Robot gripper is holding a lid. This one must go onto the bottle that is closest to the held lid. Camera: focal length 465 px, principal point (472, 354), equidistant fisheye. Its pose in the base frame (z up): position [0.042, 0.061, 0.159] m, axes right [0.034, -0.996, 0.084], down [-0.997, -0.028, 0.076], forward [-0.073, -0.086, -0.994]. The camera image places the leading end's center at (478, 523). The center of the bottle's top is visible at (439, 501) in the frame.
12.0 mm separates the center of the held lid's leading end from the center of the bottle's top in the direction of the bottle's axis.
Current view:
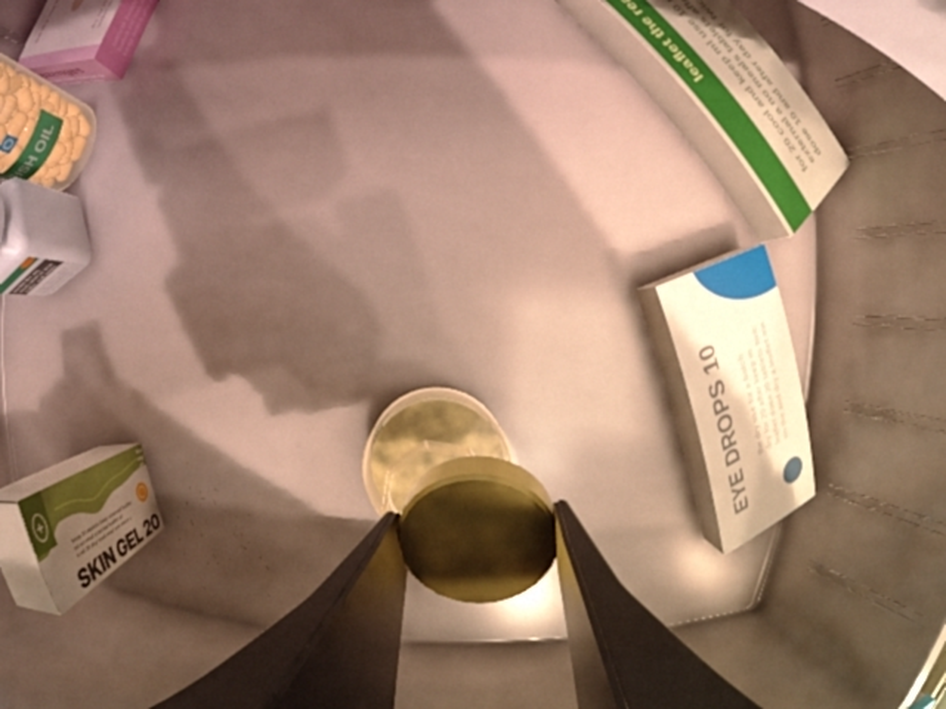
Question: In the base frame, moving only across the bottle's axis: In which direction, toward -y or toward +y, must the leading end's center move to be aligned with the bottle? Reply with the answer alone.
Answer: +y
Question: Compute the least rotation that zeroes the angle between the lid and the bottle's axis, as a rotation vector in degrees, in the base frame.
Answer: [7, 8, 0]
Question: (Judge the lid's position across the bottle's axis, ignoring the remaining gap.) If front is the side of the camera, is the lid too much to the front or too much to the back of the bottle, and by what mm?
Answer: Too much to the back, 2 mm.
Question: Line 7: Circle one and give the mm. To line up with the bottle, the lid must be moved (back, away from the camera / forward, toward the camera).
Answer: Forward, toward the camera, 2 mm
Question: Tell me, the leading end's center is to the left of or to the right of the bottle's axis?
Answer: right
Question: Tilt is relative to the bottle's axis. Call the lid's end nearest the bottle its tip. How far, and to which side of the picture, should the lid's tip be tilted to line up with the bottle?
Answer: 8° to the left
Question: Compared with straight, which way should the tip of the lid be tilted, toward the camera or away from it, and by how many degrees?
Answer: Away from the camera, 7°
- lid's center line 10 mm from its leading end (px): (477, 547)
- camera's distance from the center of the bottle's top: 12.5 cm
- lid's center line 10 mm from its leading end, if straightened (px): (483, 542)
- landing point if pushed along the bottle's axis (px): (474, 504)
